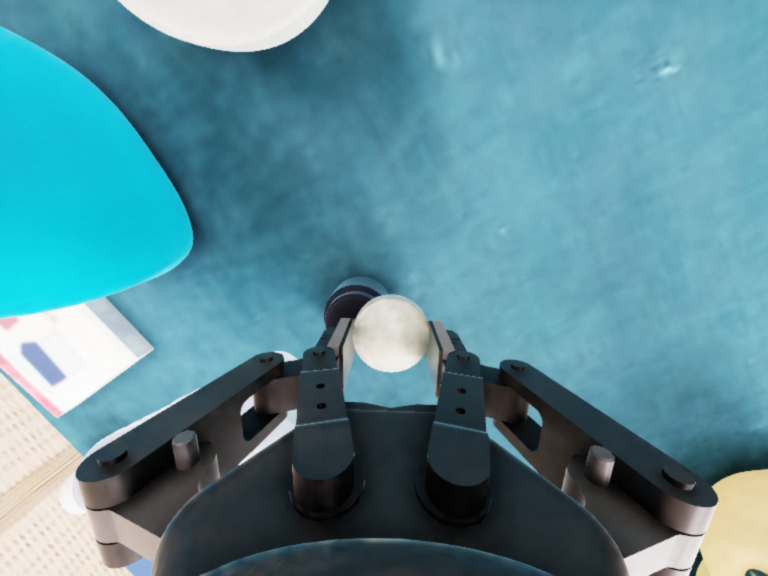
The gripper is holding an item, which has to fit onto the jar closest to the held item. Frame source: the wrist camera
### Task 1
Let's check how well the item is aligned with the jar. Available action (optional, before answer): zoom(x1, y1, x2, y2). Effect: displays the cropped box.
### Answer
zoom(230, 210, 480, 460)
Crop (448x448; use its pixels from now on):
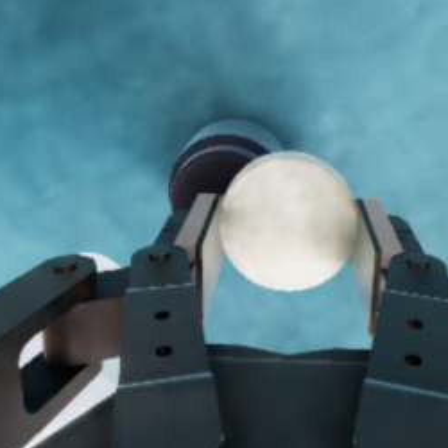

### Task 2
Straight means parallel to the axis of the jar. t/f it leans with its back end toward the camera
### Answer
true

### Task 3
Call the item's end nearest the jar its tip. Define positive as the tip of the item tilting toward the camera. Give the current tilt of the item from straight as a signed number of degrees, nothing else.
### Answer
-4.6

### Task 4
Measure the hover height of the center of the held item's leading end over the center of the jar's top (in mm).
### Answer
5.4

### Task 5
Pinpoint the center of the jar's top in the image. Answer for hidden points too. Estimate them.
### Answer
(223, 204)

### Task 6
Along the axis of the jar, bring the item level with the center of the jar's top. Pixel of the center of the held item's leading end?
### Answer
(288, 207)

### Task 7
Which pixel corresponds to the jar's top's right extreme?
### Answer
(277, 214)

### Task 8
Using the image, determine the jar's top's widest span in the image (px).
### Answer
109

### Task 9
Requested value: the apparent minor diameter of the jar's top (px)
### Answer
100

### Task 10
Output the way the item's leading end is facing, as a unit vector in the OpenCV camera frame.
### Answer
[0.03, -0.19, 0.98]

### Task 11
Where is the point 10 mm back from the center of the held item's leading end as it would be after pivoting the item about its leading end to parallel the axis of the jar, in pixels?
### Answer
(287, 229)

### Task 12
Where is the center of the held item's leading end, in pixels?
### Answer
(288, 214)
